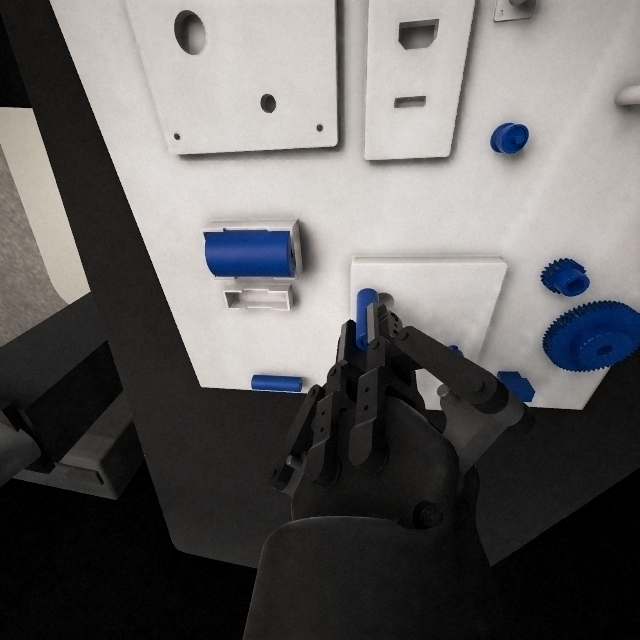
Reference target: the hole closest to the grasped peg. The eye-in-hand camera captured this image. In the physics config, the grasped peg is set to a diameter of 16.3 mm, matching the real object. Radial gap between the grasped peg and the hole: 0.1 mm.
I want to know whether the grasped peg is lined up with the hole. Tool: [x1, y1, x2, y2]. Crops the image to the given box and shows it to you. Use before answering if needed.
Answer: [310, 240, 410, 340]
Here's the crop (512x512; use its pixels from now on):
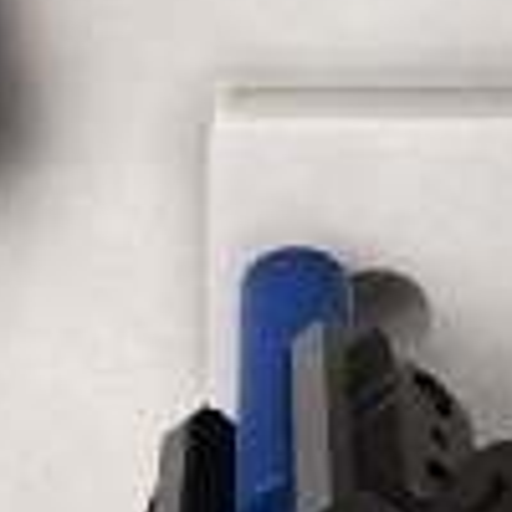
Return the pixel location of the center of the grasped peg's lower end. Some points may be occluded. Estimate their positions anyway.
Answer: (294, 290)
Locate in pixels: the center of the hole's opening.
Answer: (374, 320)
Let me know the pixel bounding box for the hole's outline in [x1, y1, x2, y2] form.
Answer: [317, 270, 431, 367]
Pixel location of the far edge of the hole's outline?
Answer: (376, 367)
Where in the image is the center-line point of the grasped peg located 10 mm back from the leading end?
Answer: (295, 332)
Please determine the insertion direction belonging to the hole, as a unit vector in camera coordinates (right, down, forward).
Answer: [0.12, -0.56, 0.82]
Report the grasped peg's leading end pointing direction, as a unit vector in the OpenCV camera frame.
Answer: [0.10, -0.65, 0.75]
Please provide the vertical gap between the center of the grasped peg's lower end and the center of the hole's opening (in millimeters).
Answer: 2.8
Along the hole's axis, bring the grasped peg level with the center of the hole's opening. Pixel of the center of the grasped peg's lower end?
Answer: (294, 281)
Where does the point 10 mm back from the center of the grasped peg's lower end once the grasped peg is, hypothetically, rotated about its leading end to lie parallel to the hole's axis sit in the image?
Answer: (294, 325)
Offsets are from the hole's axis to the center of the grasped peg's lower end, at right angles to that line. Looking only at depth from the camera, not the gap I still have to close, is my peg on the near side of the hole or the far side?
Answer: It's on the near side.
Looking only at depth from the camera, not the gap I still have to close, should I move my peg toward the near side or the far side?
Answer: Toward the far side.
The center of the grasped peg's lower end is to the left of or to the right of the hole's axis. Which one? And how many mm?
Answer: 11.3 mm left
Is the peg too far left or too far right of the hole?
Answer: left
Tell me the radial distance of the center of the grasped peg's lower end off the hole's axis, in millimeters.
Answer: 13.6
